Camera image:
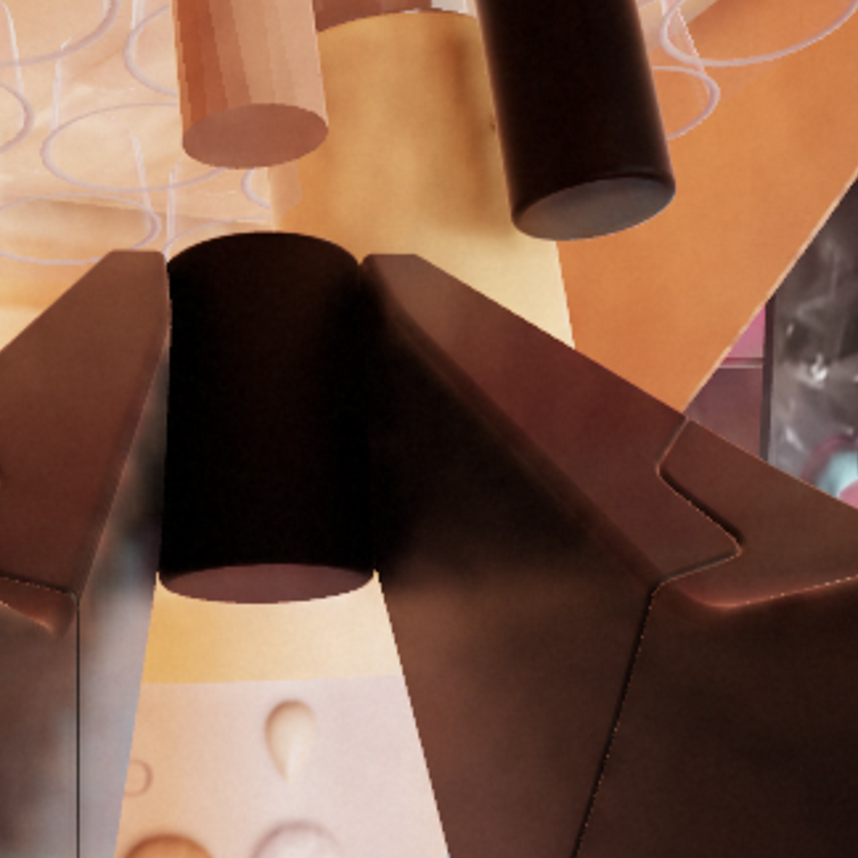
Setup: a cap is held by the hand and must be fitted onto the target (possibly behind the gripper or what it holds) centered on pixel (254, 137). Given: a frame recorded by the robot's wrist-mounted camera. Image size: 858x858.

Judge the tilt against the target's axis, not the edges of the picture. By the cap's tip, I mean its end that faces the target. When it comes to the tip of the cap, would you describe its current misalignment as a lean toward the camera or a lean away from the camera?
Away
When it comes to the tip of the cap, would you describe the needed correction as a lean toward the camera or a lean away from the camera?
Toward
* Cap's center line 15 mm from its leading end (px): (266, 465)
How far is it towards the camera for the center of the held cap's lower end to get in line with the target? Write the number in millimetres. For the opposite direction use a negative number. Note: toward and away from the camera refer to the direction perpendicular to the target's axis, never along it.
3.0
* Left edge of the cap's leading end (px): (162, 273)
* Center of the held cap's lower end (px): (261, 269)
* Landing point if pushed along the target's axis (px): (249, 155)
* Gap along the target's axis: 9.4 mm
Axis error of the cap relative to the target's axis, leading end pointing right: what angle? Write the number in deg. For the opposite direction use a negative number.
4
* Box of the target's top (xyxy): [181, 103, 327, 169]
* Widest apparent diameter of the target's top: 147 px
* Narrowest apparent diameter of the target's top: 64 px
